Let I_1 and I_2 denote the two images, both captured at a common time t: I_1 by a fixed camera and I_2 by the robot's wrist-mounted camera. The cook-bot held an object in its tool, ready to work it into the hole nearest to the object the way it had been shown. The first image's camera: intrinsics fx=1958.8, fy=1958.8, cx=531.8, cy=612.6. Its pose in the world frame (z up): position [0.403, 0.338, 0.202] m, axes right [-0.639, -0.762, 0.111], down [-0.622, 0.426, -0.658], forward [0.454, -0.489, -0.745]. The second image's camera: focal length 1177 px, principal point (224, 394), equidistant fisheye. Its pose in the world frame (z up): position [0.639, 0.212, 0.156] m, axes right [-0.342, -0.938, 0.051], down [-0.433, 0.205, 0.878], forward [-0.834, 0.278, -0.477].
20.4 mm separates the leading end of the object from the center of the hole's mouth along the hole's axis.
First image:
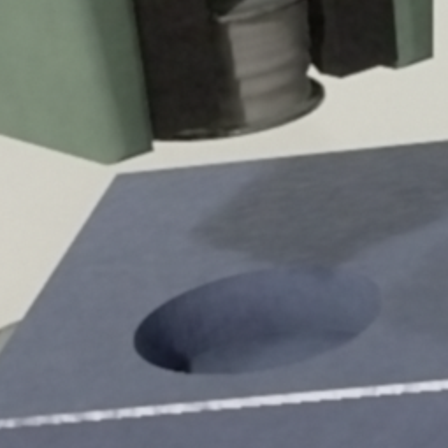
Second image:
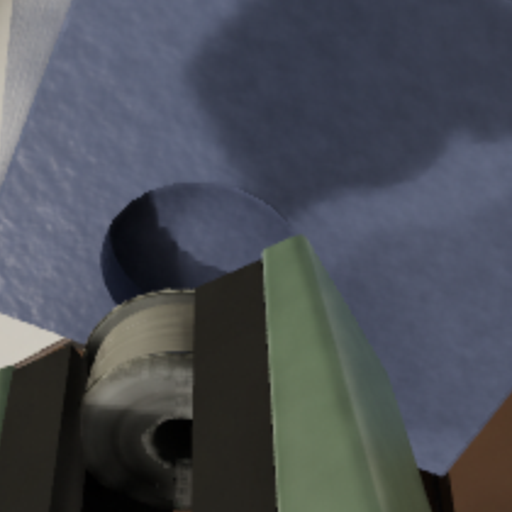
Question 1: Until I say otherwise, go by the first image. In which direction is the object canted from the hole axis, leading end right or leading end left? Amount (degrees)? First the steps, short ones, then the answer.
Leading end at (210, 112)
10 mm back along its center line: (195, 4)
If it were straight, that would be at (187, 6)
The difference has a component of 8.2 px right
At about 11.01 px/mm, that's 8.2 / 11.01 = 0.7 mm
Its rear end leans asin(0.7 / 10) = 4° that way, so its leading end points left
Answer: 4° left

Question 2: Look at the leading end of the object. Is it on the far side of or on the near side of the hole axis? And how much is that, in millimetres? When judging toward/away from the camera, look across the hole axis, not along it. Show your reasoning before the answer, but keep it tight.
The first image: leading end at (210, 112), hole at (258, 317)
The second image: leading end at (183, 366), hole at (201, 269)
Let g be the gap along the axis, d the offset away from the first image's camera, and s the offset to the right in the first image
s ≈ -0.4 mm
In the first image it looks 19.5 mm out along the axis: 0.92 g + 0.38 d = 19.5
In the second image it looks 10.6 mm out along the axis: 0.59 g - 0.81 d + 0.01 s = 10.6
Solving: g = 20.5 mm, d = 1.8 mm
Answer: 1.8 mm to the far side
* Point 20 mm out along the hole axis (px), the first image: (216, 121)
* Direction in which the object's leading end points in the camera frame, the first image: [0.05, 0.86, 0.51]
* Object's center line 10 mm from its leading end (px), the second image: (181, 429)
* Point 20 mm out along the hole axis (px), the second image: (185, 376)
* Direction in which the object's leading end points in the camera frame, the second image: [0.00, -0.67, 0.75]
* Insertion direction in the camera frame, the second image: [0.07, -0.67, 0.74]
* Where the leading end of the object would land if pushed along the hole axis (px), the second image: (200, 257)
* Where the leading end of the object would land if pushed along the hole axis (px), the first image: (253, 311)
